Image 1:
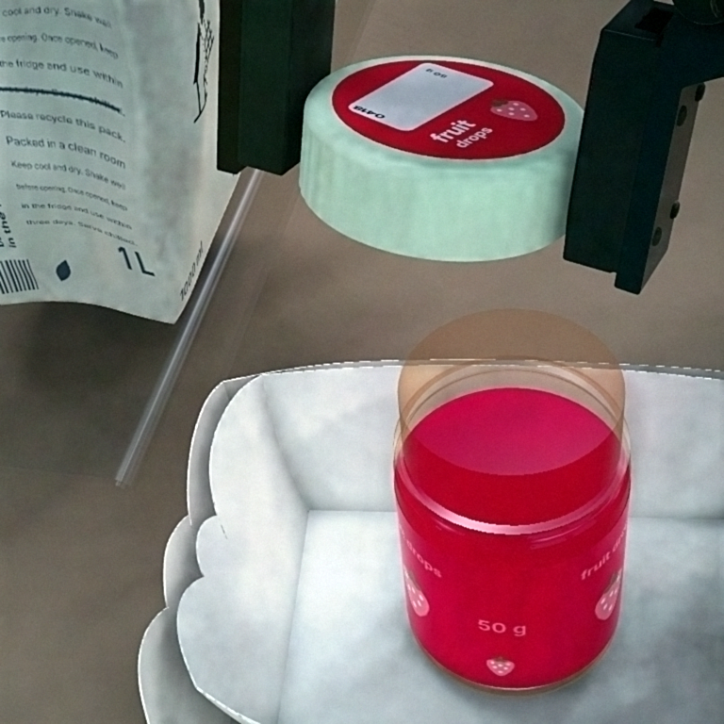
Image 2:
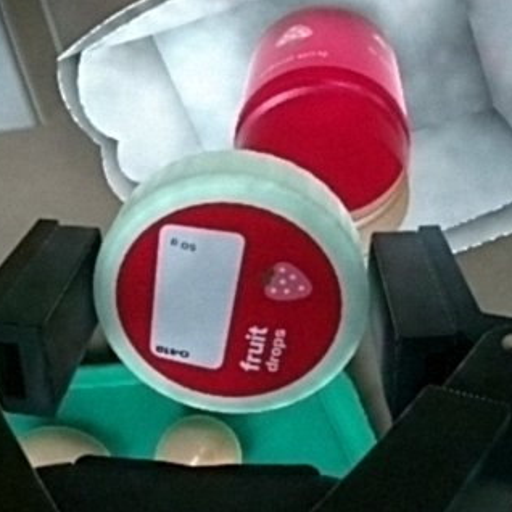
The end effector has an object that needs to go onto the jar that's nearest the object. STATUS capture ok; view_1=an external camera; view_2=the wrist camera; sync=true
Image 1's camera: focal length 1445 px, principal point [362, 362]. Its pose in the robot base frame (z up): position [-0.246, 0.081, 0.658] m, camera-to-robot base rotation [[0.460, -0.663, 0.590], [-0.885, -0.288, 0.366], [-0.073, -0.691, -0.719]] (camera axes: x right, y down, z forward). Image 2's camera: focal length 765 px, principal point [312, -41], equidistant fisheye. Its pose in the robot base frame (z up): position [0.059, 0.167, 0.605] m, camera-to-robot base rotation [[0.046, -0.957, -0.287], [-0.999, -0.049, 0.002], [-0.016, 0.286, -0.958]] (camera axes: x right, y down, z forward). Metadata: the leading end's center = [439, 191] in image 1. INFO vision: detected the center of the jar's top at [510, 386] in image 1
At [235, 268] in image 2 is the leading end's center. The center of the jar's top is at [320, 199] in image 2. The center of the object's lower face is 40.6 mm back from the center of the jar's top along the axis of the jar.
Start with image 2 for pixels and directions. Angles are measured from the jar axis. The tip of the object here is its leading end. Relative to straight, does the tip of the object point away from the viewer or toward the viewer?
away
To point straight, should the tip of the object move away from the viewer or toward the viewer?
toward
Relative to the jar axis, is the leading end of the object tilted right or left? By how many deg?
Left, 1°
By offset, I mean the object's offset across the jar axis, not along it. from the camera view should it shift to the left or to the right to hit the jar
to the right
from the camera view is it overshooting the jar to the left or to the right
to the left
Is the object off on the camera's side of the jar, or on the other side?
the camera's side
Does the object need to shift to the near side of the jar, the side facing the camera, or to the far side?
far
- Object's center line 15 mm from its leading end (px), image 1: [447, 121]
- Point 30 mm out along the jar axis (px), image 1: [510, 281]
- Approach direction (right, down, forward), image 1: [0.07, 0.69, 0.72]
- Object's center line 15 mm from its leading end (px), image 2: [230, 300]
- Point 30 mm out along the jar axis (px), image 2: [320, 270]
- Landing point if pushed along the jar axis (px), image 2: [251, 170]
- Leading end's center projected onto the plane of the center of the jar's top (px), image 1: [446, 336]
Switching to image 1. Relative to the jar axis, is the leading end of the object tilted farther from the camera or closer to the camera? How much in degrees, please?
Closer, 12°
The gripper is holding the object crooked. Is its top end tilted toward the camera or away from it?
away
